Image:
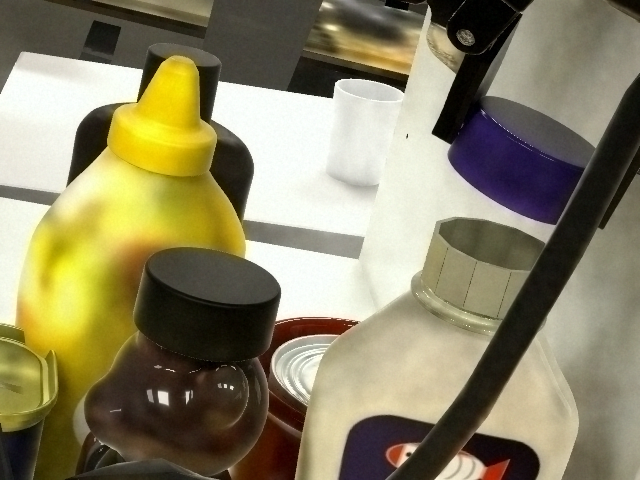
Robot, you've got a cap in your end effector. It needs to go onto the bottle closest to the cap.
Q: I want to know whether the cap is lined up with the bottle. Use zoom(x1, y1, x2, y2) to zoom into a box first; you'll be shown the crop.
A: zoom(370, 40, 640, 310)
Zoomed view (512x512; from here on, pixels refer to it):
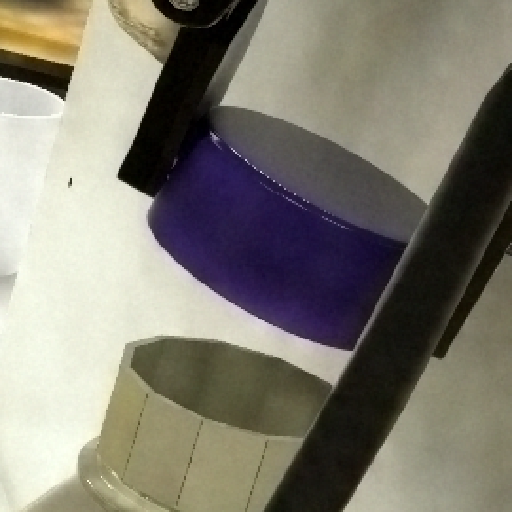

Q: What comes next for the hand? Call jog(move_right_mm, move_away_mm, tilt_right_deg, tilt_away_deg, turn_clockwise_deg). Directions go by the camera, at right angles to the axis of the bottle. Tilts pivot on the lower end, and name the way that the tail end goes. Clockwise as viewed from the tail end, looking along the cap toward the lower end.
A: jog(0.3, -4.5, -11, -1, 0)
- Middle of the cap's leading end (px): (271, 279)
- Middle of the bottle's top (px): (240, 386)
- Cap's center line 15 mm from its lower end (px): (320, 190)
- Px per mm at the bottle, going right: 6.9
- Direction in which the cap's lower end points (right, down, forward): [-0.42, 0.83, 0.37]
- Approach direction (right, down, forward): [-0.23, 0.90, 0.36]
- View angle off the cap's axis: 74 degrees
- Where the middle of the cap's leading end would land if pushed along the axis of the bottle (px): (241, 376)
